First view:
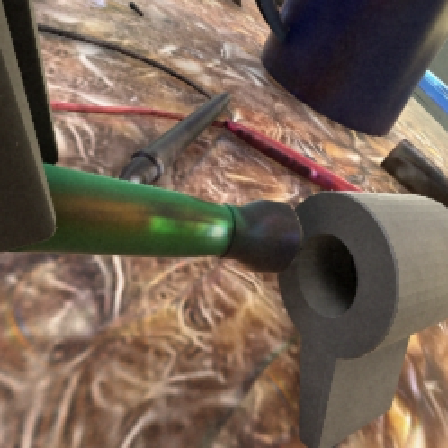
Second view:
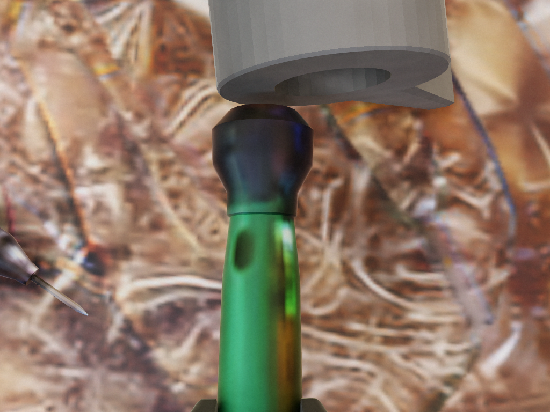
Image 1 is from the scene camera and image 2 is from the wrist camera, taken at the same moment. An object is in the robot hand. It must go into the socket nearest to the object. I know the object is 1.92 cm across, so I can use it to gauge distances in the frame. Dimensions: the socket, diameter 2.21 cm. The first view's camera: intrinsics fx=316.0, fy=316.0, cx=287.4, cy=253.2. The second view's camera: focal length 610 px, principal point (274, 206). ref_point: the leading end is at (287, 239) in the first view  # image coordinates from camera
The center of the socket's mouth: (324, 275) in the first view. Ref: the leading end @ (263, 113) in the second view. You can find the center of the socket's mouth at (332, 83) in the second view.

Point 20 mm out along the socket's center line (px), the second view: (342, 188)

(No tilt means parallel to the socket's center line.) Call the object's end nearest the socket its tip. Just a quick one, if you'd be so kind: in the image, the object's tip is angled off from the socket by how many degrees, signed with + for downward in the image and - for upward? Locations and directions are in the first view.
+9°

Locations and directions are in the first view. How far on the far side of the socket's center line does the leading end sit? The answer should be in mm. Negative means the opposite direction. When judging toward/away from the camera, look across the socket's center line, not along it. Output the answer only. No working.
8.3

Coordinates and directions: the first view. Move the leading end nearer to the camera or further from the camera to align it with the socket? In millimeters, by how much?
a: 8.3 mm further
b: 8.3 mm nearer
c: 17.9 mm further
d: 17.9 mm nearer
b
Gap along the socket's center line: 4.4 mm
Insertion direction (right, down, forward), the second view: [-0.10, -0.99, 0.02]
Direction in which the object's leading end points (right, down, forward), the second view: [0.01, -0.99, 0.13]
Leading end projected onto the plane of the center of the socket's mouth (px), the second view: (260, 90)

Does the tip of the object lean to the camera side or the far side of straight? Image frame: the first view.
It leans to the far side, by 2°.

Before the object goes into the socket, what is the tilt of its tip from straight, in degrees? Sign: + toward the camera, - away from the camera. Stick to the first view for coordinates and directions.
-2°
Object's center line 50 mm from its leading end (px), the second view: (260, 384)
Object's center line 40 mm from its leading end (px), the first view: (127, 219)
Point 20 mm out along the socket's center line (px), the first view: (259, 286)
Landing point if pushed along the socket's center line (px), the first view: (299, 238)
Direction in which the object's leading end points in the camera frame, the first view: [0.78, 0.07, 0.62]
